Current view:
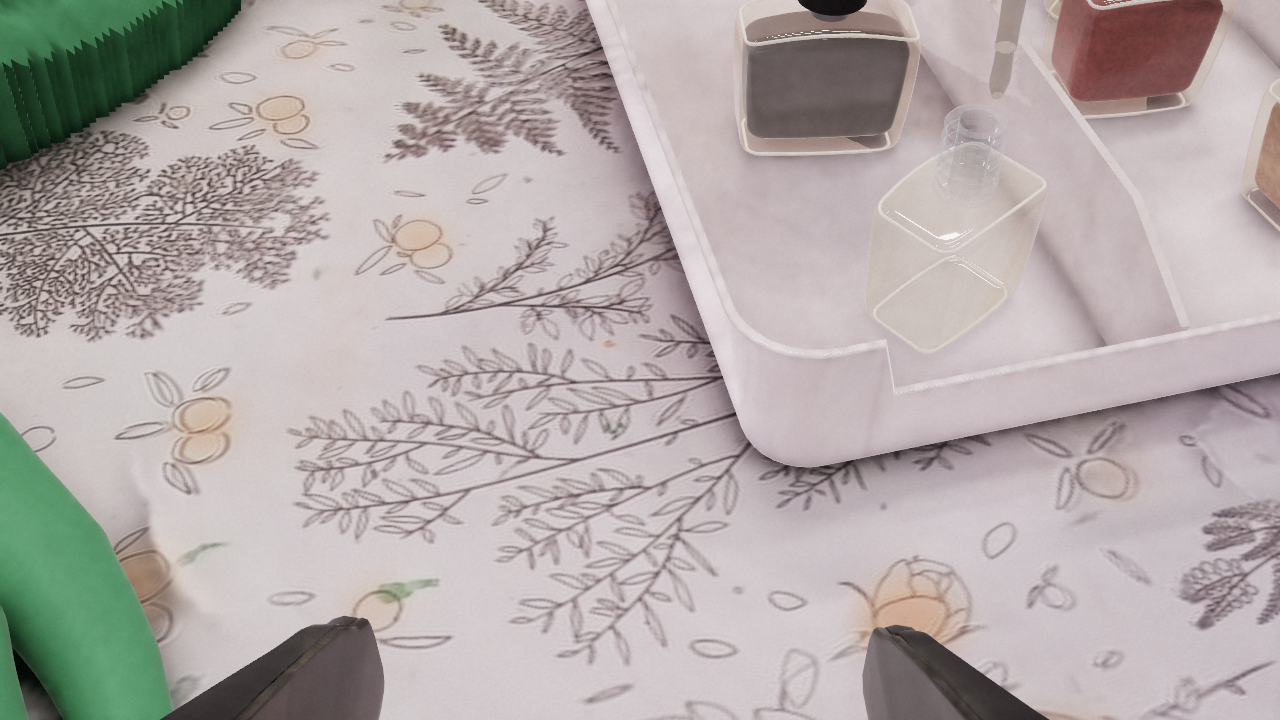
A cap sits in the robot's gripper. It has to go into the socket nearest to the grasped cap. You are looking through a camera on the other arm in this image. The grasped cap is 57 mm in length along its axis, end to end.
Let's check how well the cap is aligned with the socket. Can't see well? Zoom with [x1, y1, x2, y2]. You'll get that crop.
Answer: [890, 0, 1110, 220]
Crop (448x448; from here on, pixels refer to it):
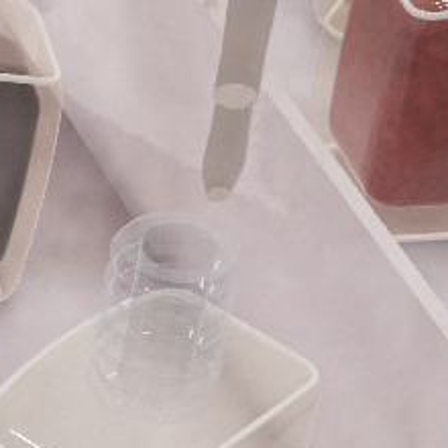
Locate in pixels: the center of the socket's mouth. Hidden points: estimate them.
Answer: [179, 246]
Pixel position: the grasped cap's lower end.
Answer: [218, 194]
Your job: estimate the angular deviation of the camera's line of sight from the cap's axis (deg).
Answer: 54°
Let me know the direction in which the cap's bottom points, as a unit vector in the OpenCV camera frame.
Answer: [0.05, 0.67, 0.74]
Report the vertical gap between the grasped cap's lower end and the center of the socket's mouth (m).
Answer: 0.0028 m
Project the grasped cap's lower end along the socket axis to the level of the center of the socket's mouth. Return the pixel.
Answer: [212, 220]
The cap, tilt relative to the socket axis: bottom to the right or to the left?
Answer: Right
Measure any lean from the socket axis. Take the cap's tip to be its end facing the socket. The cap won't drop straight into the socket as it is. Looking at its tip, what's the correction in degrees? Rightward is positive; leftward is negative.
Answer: -2°
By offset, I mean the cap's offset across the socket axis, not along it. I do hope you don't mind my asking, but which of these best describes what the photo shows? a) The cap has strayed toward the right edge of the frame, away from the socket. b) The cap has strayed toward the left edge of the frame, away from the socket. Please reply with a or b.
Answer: a
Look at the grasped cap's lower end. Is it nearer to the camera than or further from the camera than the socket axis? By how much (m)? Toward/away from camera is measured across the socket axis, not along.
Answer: Further, 0.0044 m
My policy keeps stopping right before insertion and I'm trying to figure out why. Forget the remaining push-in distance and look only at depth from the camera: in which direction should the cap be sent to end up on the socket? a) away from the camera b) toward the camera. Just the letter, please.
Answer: b
